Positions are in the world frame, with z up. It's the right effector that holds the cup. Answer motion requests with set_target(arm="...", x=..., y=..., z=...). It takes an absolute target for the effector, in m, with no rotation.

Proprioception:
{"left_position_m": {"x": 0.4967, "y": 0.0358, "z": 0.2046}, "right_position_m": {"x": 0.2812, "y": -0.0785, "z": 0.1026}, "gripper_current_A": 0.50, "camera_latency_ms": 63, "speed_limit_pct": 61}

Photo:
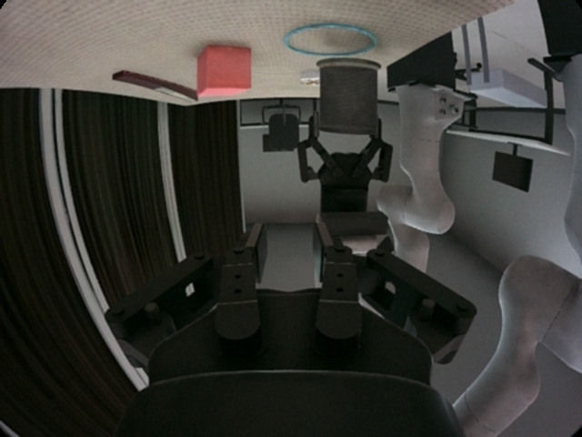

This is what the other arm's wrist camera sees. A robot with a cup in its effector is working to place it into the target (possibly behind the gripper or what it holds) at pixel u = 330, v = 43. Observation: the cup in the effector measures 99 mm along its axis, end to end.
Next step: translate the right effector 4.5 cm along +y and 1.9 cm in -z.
set_target(arm="right", x=0.2812, y=-0.0335, z=0.0836)
